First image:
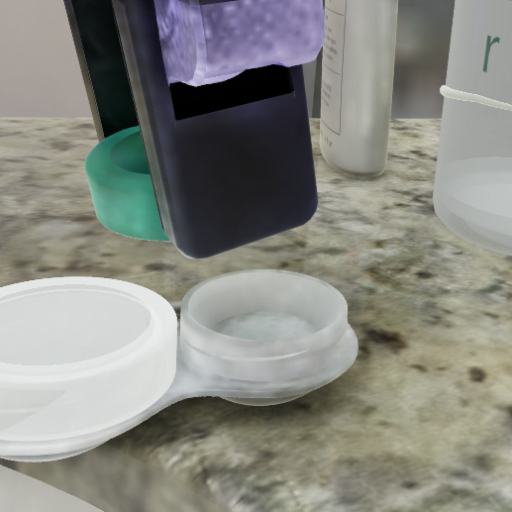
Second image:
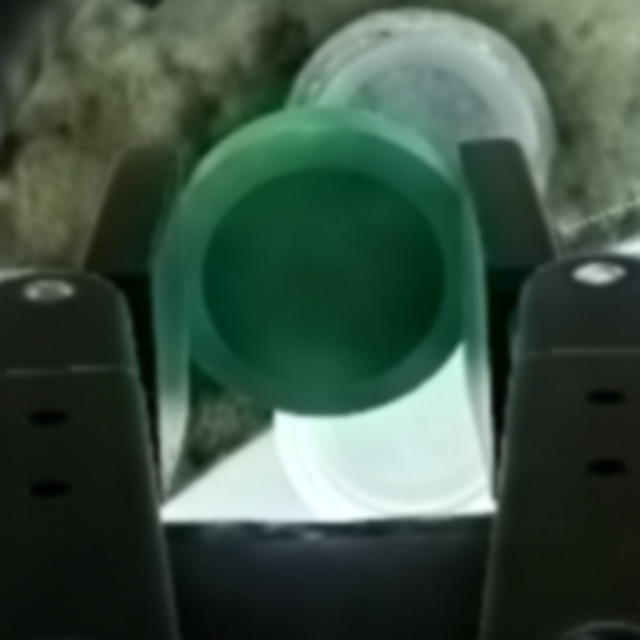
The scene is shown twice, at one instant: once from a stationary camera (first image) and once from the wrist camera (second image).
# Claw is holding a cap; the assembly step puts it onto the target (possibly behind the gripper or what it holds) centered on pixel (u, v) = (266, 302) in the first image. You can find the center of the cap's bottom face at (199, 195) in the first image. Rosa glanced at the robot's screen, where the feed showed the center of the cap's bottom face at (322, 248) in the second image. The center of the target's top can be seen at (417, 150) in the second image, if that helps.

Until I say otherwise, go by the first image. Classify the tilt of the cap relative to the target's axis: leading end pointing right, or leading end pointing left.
right
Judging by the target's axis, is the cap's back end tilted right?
no
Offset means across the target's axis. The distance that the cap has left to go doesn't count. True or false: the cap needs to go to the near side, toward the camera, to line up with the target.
True
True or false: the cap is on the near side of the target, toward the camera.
False
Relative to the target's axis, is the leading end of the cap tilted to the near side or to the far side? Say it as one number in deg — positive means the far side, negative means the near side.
6
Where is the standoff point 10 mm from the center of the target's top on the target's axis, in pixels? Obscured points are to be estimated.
(270, 247)
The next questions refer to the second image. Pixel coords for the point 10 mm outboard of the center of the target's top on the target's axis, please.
(421, 161)
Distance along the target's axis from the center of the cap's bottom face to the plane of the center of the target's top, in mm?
16 mm
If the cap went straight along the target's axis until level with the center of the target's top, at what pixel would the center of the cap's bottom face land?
(325, 224)
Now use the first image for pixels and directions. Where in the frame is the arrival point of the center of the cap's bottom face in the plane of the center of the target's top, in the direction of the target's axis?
(196, 284)
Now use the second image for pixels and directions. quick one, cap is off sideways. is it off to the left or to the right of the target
to the left
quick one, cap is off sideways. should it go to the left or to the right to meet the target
to the right
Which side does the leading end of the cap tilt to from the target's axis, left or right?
left
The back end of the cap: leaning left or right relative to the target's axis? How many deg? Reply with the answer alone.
right, 2 degrees
